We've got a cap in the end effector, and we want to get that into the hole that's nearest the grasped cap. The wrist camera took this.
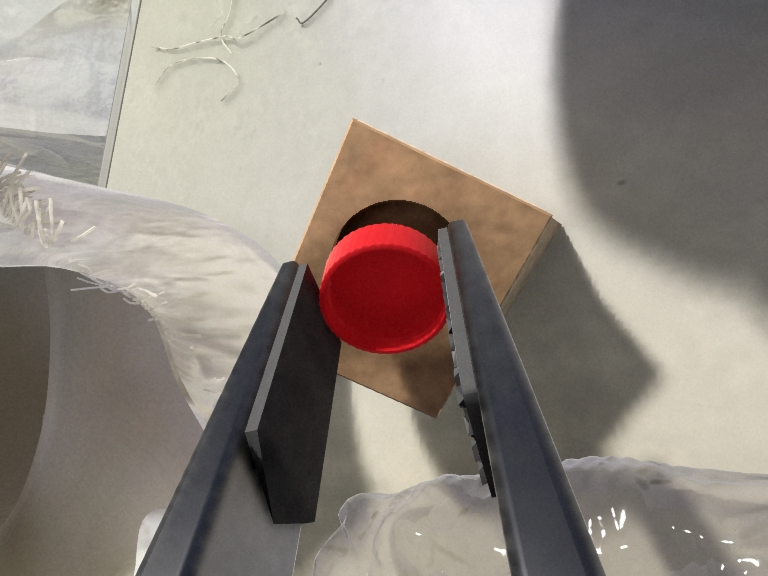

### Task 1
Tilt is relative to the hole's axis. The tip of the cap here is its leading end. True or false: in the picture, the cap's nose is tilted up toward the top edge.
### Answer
True

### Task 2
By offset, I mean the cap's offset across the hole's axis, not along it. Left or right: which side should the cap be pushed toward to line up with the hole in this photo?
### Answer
right

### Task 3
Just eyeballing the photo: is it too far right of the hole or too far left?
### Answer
It's too far left.

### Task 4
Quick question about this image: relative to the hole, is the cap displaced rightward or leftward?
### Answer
It's displaced leftward.

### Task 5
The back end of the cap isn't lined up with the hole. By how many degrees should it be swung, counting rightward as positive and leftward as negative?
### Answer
-2°

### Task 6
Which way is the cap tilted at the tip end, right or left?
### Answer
Left
